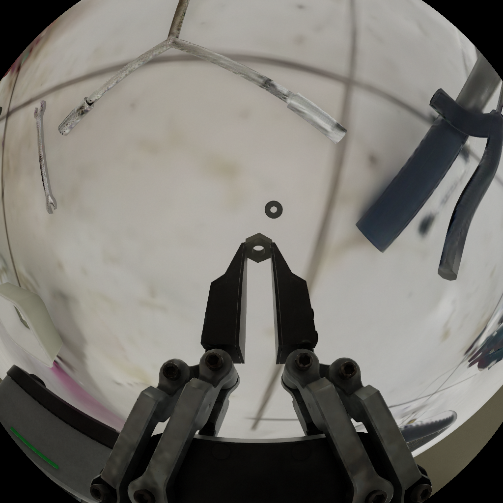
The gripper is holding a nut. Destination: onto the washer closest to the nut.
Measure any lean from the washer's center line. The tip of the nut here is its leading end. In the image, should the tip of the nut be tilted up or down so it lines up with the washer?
down

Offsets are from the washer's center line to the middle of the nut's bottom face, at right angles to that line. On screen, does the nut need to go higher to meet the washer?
Yes

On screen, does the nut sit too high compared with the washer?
No
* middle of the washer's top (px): (273, 209)
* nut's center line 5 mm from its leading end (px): (258, 250)
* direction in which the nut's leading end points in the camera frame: [0.02, -0.57, 0.82]
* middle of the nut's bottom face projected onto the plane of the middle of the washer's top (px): (258, 226)
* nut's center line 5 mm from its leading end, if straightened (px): (258, 247)
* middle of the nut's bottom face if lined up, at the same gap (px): (279, 222)
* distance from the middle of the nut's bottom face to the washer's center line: 0.0168 m
